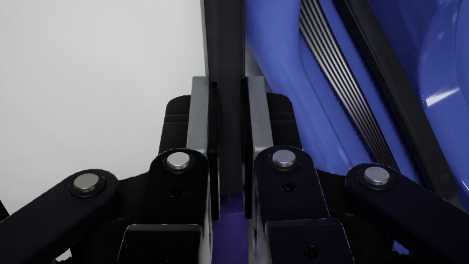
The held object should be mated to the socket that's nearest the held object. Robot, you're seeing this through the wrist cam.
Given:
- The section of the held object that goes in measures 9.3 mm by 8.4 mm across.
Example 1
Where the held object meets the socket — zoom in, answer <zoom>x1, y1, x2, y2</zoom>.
<zoom>140, 100, 280, 240</zoom>
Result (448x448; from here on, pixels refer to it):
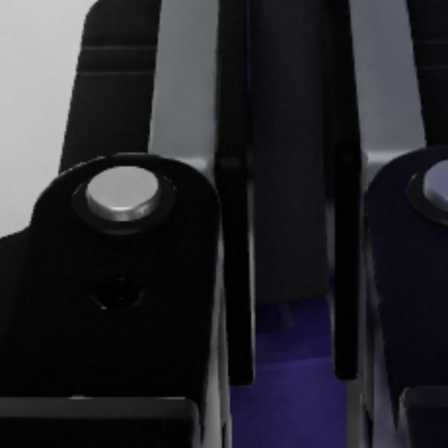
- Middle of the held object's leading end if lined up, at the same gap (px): (230, 280)
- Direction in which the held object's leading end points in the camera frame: [0.02, 0.87, 0.50]
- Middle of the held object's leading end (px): (281, 279)
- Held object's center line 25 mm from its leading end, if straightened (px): (276, 55)
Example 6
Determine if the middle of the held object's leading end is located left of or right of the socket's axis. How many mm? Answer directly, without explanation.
Right, 5.1 mm
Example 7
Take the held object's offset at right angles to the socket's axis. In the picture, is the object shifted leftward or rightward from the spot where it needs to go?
It's shifted rightward.
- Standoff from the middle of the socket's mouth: 3.0 mm
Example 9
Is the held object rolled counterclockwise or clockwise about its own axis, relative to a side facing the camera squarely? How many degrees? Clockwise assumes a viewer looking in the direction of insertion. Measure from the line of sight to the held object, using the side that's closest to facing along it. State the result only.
Counterclockwise, 10°
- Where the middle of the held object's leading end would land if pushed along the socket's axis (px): (281, 304)
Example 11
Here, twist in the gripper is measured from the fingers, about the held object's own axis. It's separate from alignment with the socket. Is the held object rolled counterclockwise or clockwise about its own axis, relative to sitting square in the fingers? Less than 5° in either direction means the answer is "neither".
Counterclockwise
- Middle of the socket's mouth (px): (231, 305)
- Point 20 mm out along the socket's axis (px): (223, 132)
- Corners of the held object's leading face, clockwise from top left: (231, 261), (313, 249), (332, 298), (246, 311)
